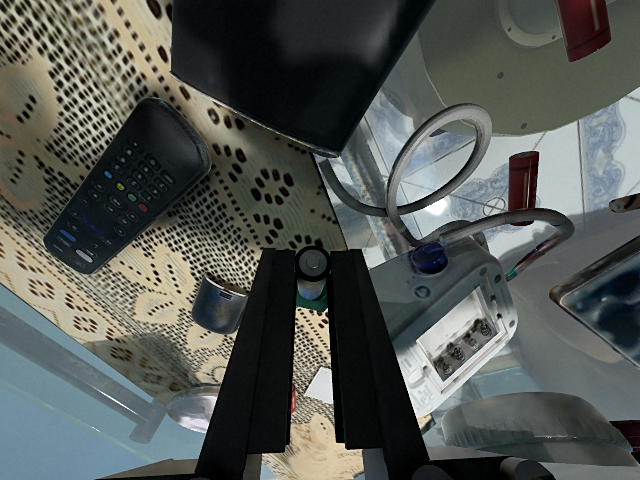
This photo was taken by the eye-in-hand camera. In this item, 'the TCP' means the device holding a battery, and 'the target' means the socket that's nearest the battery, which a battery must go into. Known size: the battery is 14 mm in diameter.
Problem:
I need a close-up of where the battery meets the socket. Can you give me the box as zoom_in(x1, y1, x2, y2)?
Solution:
zoom_in(270, 230, 370, 330)
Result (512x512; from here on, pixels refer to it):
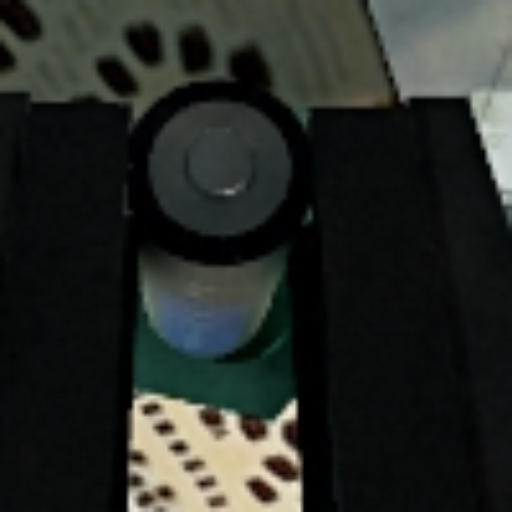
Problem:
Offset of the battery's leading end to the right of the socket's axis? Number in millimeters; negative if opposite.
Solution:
-2.8
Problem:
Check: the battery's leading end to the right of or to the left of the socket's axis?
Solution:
left
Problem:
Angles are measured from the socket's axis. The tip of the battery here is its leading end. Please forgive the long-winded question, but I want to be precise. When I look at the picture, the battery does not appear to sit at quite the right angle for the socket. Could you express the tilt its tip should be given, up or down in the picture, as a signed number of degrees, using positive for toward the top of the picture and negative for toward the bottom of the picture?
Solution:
+6°
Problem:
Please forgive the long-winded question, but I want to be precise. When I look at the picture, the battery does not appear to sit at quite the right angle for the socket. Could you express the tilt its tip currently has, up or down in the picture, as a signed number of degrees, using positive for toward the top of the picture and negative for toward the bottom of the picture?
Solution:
-6°
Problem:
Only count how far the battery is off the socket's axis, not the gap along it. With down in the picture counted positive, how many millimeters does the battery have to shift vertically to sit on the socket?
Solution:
-1.9 mm
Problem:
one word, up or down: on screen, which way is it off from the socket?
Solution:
down
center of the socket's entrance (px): (231, 279)
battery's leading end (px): (206, 295)
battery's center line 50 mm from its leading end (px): (220, 161)
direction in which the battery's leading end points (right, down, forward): [-0.06, 0.40, 0.91]
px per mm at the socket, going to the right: 8.6
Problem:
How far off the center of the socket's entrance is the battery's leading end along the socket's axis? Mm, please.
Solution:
Unclear from nearly end-on: about 0 to 5 mm. A look from the side would settle it.
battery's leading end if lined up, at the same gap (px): (231, 278)
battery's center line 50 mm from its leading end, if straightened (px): (220, 235)
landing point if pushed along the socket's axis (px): (206, 296)
